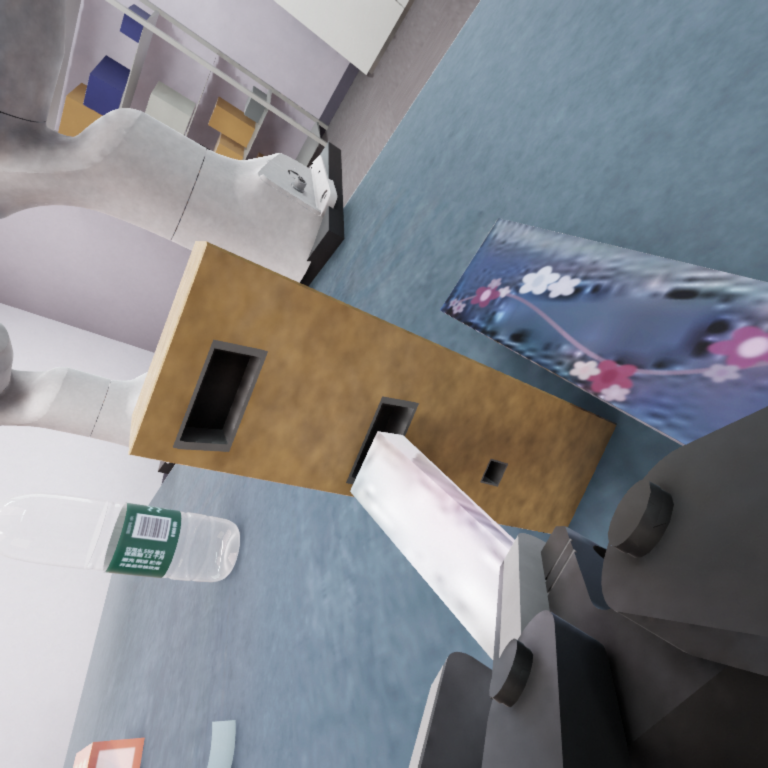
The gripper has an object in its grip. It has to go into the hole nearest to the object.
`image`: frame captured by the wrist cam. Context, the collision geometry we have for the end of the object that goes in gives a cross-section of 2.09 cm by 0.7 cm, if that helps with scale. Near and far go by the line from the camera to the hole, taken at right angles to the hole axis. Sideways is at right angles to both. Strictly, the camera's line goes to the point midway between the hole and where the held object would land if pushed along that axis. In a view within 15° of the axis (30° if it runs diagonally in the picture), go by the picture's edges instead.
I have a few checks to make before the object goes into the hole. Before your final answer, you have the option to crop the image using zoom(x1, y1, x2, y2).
zoom(260, 390, 550, 680)
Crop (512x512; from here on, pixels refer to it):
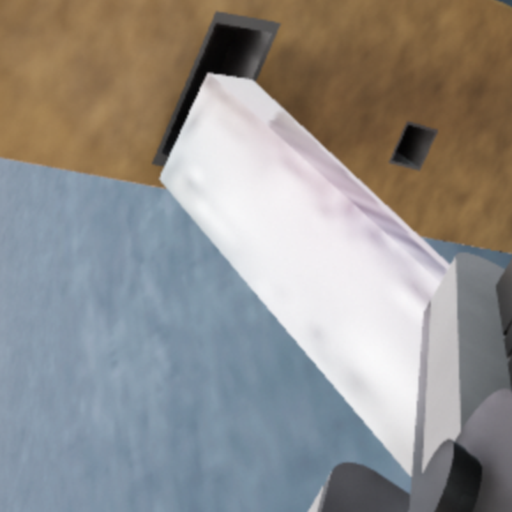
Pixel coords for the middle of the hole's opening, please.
(217, 92)
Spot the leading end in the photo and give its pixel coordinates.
(200, 126)
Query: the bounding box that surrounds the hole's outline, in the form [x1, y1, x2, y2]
[161, 25, 271, 156]
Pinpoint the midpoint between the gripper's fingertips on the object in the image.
(479, 480)
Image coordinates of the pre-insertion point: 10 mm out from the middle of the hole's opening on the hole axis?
(245, 117)
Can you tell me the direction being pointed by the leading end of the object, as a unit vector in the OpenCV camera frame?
[-0.50, -0.39, 0.77]
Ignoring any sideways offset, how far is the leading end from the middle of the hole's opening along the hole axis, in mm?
4 mm
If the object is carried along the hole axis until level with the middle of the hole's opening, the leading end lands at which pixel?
(190, 116)
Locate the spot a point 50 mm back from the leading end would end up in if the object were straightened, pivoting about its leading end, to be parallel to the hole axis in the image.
(395, 318)
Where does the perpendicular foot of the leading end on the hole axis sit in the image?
(228, 102)
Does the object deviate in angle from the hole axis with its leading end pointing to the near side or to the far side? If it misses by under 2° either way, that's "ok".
Near side
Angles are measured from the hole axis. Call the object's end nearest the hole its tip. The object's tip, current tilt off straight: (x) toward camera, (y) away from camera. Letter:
x
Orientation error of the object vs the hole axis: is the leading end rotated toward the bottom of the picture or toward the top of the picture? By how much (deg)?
Up, 1.8°
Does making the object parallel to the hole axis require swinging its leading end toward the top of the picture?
No
